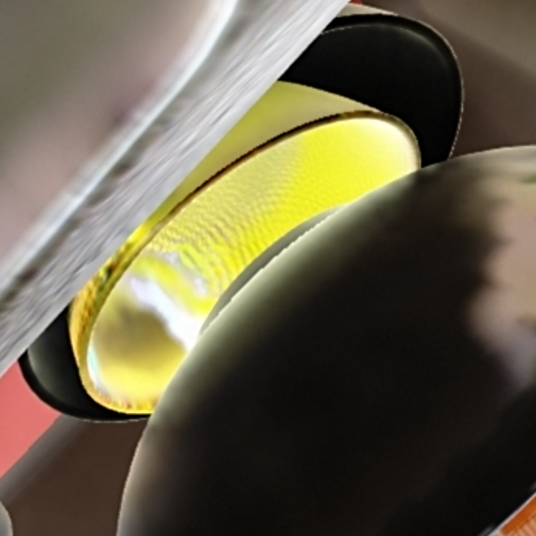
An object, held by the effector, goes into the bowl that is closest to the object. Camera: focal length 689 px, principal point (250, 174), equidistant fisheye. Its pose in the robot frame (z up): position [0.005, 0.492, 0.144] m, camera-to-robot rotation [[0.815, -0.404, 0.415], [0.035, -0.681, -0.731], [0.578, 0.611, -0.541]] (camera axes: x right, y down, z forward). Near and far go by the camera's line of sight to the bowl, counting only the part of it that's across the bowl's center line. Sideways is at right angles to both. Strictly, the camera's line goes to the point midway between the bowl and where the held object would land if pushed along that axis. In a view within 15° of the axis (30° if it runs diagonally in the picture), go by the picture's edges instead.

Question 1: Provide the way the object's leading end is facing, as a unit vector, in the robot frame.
[-0.02, 0.00, -1.00]

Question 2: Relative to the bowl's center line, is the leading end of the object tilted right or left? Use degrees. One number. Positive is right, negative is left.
-1.3

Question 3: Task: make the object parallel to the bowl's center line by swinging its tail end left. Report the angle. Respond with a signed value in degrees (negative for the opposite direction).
+1.3

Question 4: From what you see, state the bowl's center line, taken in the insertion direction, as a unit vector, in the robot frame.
[0.00, 0.00, -1.00]

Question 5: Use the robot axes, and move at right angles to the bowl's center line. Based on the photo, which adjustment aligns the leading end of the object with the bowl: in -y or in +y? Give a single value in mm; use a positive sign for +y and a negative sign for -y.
-8.1

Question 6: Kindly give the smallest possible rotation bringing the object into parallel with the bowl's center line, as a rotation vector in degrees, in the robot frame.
[0, -1, 0]

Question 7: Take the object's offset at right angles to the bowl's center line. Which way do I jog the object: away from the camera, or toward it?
away

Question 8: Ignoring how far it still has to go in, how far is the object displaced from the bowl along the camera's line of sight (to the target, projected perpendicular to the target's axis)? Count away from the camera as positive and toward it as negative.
-7.4 mm
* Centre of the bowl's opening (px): (264, 281)
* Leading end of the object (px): (294, 298)
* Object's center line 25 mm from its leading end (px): (359, 367)
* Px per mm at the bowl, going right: 3.7
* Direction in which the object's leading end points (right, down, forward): [-0.60, -0.60, 0.54]
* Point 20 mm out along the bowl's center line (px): (309, 333)
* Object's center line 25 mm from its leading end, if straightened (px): (357, 369)
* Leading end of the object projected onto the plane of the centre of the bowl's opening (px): (265, 264)
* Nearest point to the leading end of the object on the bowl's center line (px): (292, 314)
